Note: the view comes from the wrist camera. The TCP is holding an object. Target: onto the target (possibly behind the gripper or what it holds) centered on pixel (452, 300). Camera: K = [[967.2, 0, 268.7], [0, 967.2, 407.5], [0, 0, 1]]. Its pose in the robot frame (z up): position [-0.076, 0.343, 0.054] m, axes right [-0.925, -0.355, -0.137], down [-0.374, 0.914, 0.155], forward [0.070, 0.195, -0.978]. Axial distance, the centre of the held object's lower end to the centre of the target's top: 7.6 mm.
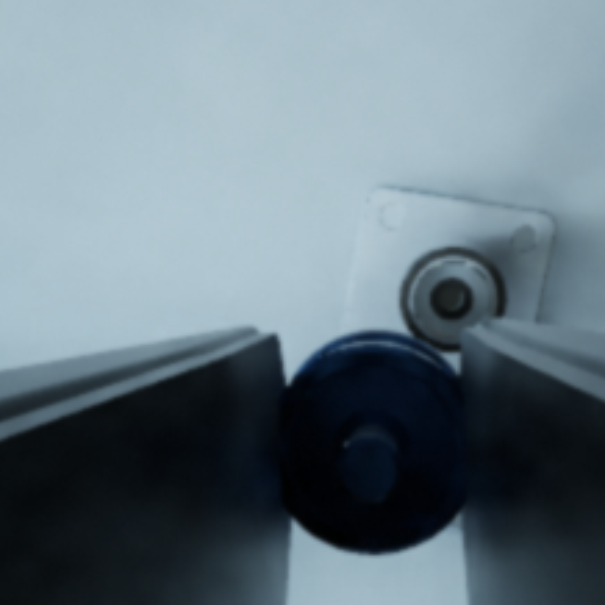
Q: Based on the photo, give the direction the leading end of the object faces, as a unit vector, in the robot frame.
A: [-0.01, 0.05, -1.00]
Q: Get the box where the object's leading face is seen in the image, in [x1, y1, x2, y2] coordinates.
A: [283, 329, 470, 513]
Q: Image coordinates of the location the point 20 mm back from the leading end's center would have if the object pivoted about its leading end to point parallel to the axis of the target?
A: [365, 486]
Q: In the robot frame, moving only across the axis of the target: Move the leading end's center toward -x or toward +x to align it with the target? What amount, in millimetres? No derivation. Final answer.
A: -x, 2.2 mm
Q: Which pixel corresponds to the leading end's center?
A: [375, 422]
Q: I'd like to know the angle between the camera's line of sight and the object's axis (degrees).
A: 7 degrees
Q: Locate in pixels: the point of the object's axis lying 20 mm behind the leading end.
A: [369, 466]
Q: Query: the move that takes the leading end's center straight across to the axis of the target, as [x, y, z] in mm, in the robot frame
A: [-2.2, -10.1, 0.0]
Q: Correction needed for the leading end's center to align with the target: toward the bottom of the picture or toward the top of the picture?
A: Up
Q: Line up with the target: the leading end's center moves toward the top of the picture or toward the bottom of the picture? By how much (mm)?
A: Up, 8.6 mm
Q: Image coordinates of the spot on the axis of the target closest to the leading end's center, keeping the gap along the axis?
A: [458, 305]
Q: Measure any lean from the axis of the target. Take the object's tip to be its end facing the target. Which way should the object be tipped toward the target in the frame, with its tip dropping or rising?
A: rising
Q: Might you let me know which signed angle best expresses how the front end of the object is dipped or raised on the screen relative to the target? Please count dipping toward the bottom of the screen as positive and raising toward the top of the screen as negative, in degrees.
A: +3°
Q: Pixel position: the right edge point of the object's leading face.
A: [470, 424]
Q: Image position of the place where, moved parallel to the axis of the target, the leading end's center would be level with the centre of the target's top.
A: [378, 406]
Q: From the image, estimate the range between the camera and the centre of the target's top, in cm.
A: 7.8 cm
